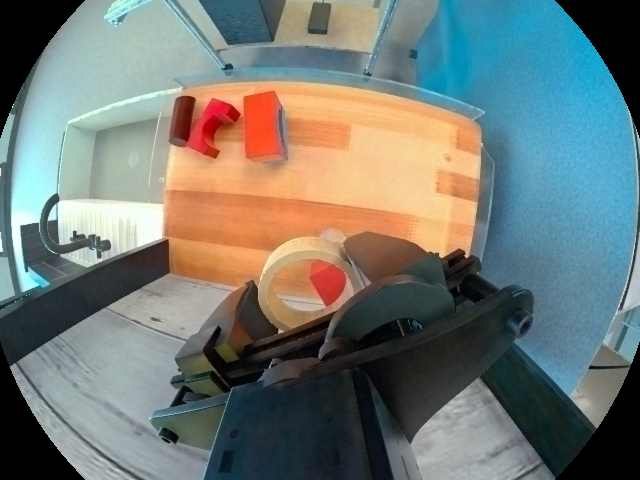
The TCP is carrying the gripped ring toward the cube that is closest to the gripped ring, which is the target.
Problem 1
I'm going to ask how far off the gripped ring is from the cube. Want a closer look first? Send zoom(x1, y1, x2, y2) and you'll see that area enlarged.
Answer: zoom(230, 180, 420, 370)
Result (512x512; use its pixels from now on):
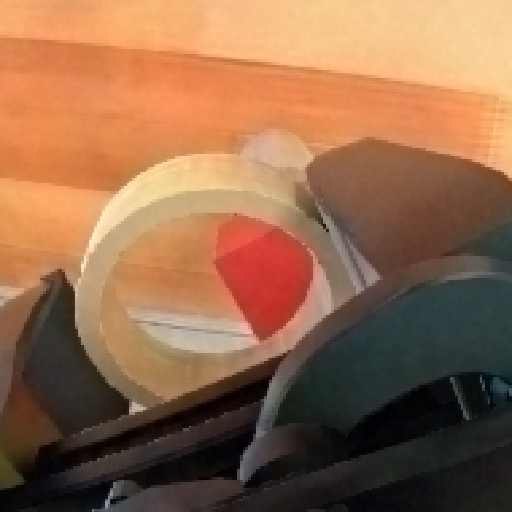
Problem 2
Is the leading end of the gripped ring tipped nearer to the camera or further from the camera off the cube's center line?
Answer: Nearer
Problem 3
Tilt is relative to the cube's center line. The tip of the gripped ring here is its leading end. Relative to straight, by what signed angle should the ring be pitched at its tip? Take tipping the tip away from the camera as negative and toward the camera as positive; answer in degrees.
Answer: -10°
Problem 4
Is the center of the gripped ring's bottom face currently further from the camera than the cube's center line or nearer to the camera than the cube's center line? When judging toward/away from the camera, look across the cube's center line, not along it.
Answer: Nearer
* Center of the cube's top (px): [301, 288]
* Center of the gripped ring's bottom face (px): [213, 270]
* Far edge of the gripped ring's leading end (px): [221, 368]
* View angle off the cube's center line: 21°
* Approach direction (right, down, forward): [0.01, -0.16, 0.99]
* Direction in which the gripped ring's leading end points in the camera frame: [-0.07, -0.32, 0.95]
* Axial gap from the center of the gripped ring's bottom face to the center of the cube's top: 31.9 mm
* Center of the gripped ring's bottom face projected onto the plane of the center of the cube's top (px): [222, 221]
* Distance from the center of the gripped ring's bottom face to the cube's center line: 23.1 mm
